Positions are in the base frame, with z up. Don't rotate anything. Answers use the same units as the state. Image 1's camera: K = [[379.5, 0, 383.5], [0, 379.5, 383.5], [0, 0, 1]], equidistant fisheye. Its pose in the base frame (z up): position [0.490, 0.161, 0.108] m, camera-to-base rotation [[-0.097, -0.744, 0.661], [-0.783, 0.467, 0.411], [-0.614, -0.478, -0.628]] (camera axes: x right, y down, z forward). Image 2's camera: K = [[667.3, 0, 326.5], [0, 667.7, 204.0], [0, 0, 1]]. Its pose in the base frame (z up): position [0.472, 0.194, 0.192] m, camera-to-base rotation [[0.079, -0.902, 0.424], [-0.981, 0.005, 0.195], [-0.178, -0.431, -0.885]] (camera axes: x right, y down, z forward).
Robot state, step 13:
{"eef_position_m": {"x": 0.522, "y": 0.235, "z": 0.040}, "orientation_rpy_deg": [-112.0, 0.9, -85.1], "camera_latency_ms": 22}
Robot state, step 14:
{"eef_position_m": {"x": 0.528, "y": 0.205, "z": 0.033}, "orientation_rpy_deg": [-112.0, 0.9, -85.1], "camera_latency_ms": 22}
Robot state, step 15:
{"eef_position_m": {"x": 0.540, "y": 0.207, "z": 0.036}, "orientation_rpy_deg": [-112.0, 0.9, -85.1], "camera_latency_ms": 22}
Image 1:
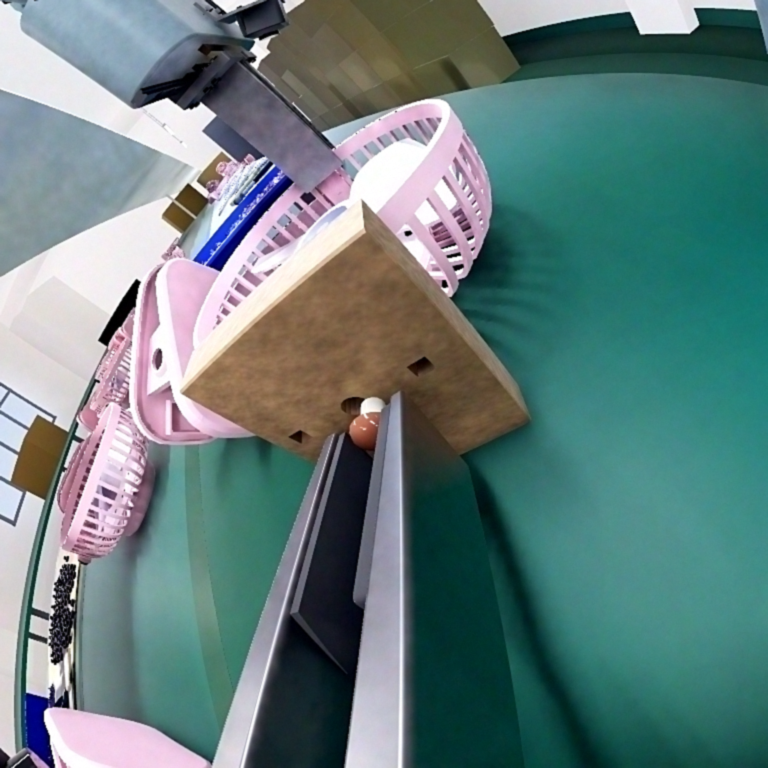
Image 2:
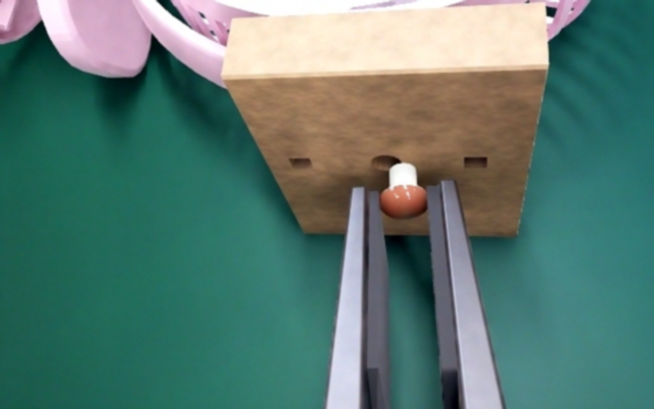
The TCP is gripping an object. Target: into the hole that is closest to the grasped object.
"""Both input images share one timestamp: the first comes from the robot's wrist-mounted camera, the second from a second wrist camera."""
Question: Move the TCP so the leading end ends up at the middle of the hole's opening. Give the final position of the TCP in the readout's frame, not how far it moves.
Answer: {"x": 0.541, "y": 0.211, "z": 0.039}
